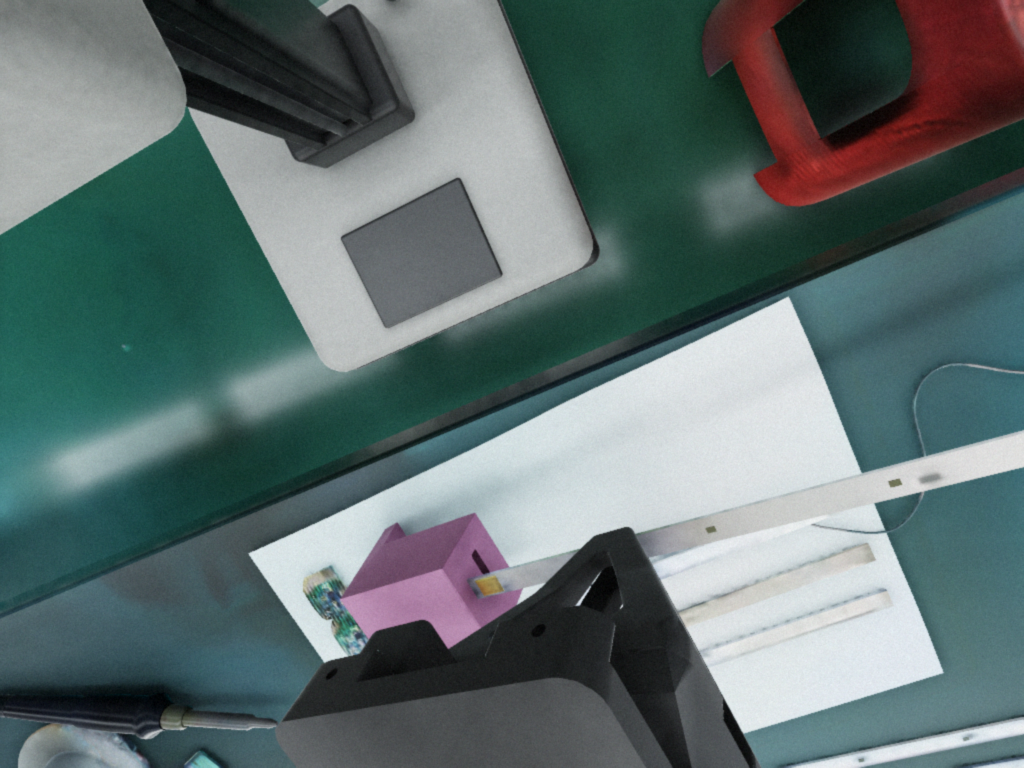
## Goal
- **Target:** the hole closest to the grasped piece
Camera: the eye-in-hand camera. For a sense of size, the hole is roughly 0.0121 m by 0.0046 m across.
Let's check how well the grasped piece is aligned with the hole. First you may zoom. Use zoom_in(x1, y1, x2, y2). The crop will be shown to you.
zoom_in(420, 520, 580, 680)
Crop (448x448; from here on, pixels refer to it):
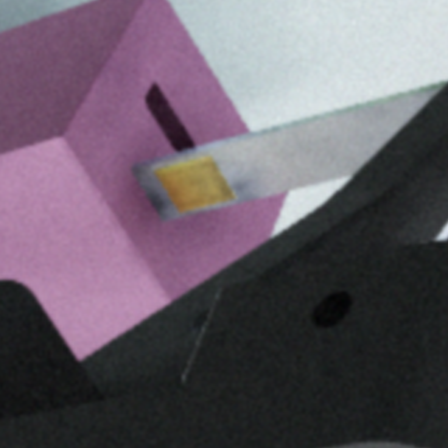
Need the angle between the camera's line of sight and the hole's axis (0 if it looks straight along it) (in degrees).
55°
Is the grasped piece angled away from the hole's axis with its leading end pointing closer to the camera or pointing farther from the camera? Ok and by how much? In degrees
0°
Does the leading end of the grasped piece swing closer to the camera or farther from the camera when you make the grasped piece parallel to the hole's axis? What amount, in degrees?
0°
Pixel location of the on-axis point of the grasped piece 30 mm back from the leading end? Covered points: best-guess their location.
(332, 145)
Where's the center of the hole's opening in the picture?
(169, 123)
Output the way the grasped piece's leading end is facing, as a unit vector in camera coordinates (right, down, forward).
[-0.82, 0.37, 0.44]
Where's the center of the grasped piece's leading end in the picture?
(148, 192)
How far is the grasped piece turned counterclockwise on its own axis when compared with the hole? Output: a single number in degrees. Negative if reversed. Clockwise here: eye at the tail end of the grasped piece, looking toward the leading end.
-1
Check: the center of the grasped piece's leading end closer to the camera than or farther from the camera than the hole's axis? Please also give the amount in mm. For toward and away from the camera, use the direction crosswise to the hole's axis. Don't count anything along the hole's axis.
Closer, 9.4 mm
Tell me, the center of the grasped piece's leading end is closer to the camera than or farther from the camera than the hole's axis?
Closer
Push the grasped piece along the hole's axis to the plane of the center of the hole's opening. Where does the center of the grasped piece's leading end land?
(145, 193)
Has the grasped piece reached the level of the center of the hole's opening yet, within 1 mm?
Yes
